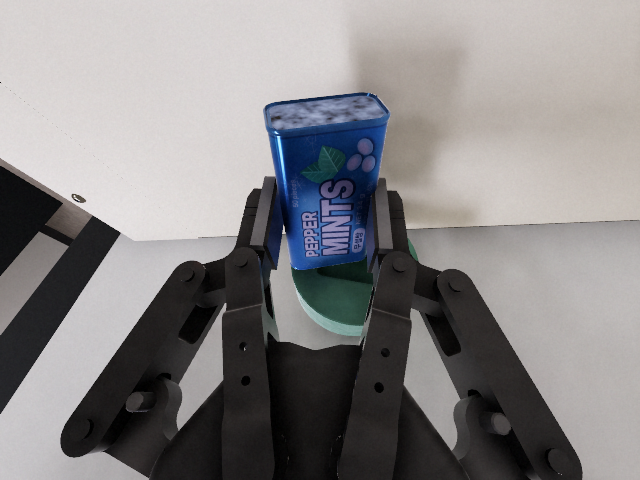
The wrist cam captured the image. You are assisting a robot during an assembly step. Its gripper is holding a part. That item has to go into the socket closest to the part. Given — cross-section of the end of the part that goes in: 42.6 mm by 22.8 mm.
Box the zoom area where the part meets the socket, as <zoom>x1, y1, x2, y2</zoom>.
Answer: <zoom>180, 60, 440, 320</zoom>
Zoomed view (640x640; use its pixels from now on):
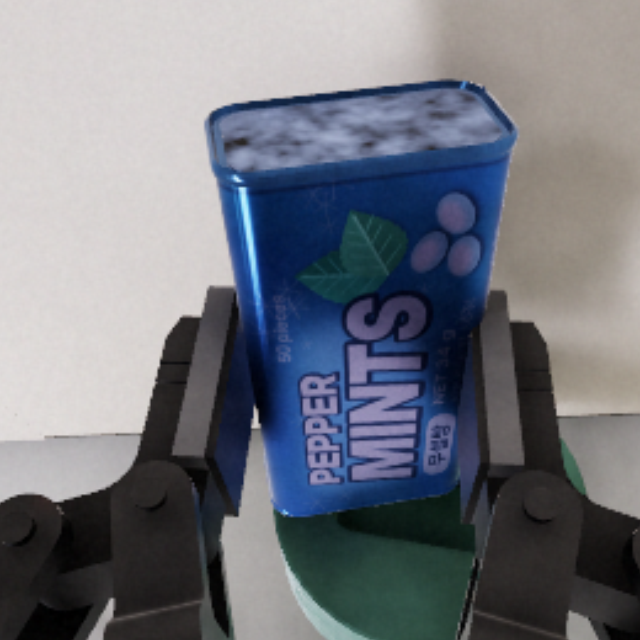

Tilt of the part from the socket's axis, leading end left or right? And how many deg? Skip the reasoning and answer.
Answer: right, 1°

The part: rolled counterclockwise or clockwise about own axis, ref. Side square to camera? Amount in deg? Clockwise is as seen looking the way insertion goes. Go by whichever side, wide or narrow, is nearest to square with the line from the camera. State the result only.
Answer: counterclockwise, 12°

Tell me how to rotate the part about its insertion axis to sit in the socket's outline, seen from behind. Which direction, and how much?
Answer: Clockwise, 22 degrees

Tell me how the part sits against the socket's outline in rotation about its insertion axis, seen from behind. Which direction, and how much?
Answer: Counterclockwise, 22 degrees

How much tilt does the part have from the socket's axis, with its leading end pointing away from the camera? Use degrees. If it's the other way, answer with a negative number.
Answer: -10

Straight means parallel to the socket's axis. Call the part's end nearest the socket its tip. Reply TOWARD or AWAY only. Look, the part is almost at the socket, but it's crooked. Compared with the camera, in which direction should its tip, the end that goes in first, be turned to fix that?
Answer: AWAY

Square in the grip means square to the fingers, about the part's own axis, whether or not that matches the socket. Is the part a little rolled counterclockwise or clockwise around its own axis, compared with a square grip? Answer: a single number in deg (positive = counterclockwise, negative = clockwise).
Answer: +14

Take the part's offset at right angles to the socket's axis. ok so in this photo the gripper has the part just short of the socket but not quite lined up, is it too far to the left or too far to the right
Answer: too far to the left

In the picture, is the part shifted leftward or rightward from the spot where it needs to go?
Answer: It's shifted leftward.
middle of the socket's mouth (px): (429, 493)
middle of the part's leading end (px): (360, 466)
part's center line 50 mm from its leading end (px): (364, 283)
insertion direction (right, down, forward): [0.02, 0.51, 0.86]
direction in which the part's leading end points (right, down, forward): [0.01, 0.65, 0.76]
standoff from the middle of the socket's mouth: 13.1 mm
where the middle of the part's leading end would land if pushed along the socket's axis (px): (360, 493)
